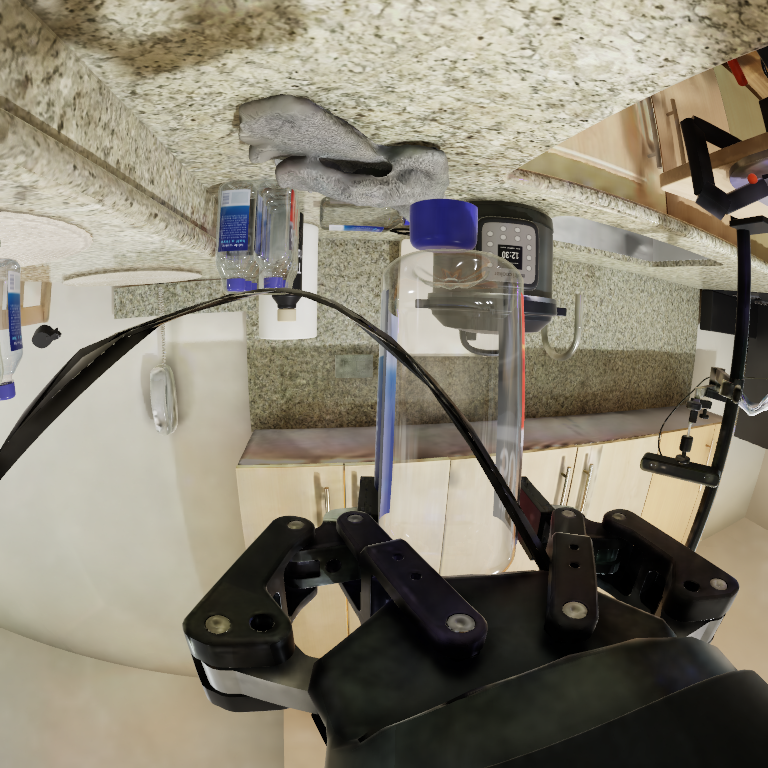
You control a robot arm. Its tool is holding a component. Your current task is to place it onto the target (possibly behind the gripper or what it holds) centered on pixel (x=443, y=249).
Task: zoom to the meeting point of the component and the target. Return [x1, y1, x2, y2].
[350, 220, 600, 470]
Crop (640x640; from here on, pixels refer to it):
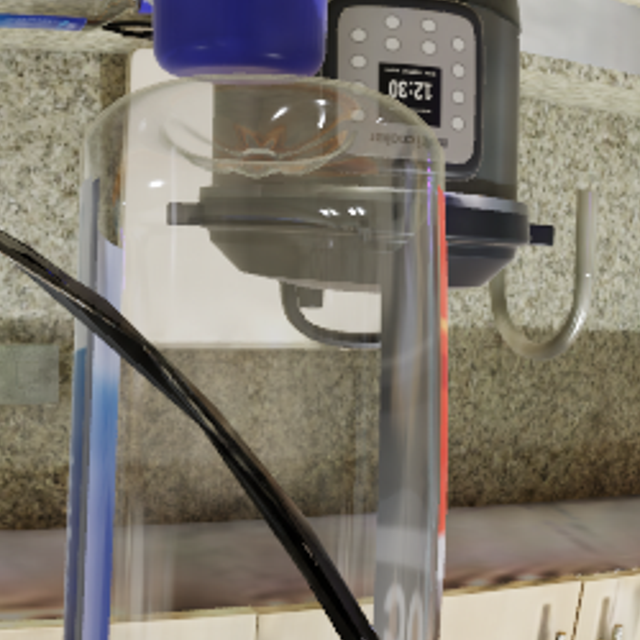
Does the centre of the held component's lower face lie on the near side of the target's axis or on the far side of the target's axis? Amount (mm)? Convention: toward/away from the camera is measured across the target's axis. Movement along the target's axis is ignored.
Can't tell exactly from this view: probably between 1 mm to the far side and 14 mm to the far side. A closer look or another angle would help.
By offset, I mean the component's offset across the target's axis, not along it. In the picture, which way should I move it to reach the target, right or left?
left
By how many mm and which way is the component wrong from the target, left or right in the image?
4 mm right
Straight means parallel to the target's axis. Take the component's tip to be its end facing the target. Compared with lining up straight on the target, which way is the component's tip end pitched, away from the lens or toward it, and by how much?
Away from the lens, 15.9°
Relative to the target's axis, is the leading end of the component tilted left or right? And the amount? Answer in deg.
1.4 degrees left
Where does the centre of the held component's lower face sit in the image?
[258, 125]
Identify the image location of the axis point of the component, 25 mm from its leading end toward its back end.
[258, 258]
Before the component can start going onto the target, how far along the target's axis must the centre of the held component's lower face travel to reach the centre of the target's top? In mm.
8 mm
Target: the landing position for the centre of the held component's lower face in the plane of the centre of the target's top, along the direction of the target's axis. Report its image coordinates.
[258, 80]
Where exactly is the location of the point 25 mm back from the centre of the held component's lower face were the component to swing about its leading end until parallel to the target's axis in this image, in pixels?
[254, 261]
